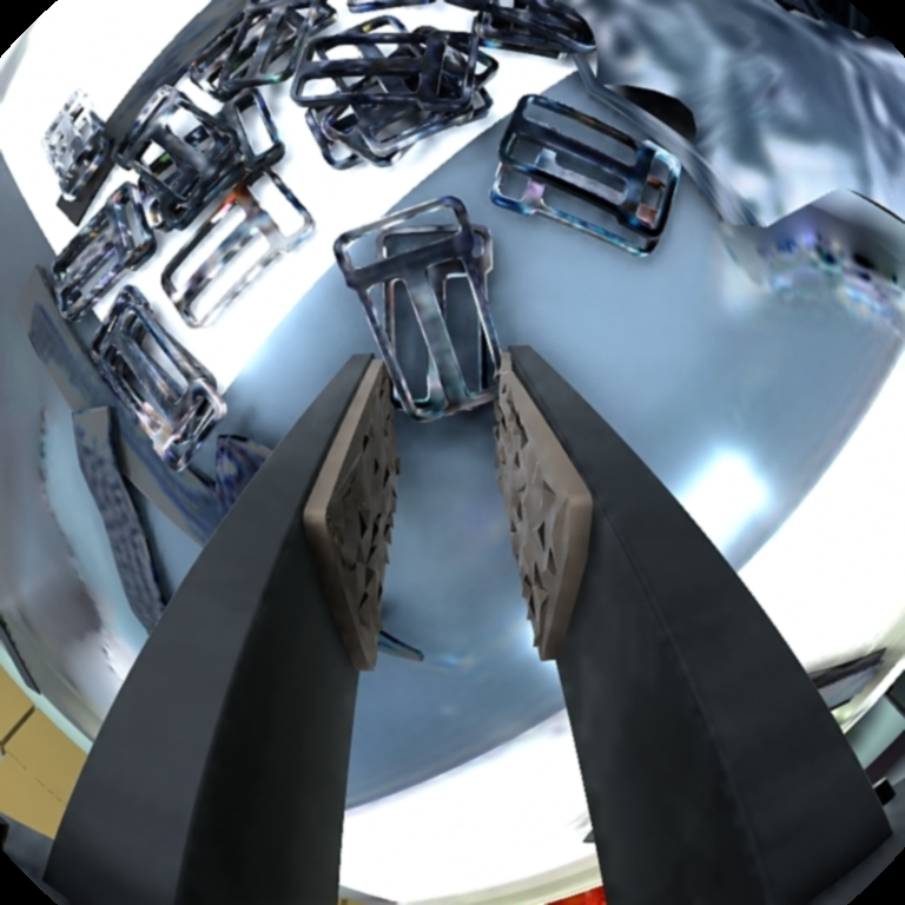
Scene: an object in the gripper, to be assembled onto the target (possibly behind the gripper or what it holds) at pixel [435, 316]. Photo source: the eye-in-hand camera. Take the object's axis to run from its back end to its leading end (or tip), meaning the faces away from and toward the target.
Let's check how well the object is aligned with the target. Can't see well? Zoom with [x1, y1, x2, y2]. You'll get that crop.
[180, 130, 520, 470]
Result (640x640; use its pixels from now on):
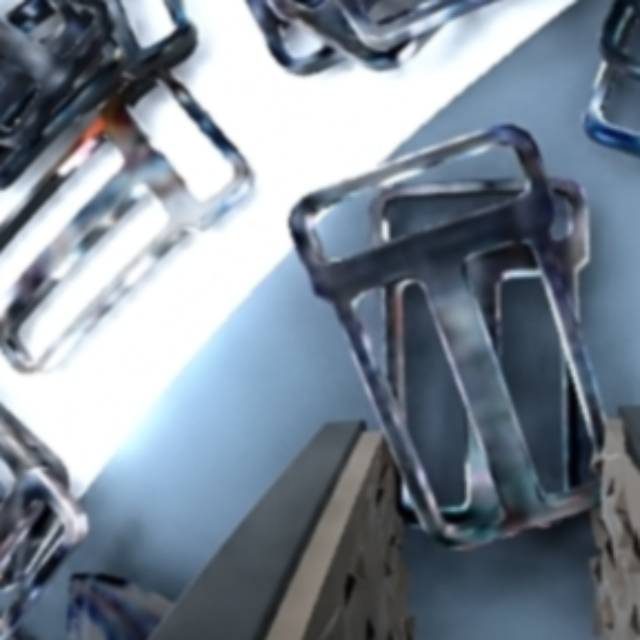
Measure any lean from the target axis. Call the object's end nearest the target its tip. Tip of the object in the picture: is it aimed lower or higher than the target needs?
higher
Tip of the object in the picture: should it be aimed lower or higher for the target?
lower
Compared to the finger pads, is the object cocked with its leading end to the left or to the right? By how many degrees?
0 degrees
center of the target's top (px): (481, 350)
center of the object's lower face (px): (470, 346)
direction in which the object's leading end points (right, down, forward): [-0.04, -0.49, 0.87]
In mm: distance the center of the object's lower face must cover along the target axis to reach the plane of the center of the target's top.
Unclear from nearly end-on: roughly 0 to 9 mm. A side view would settle it.
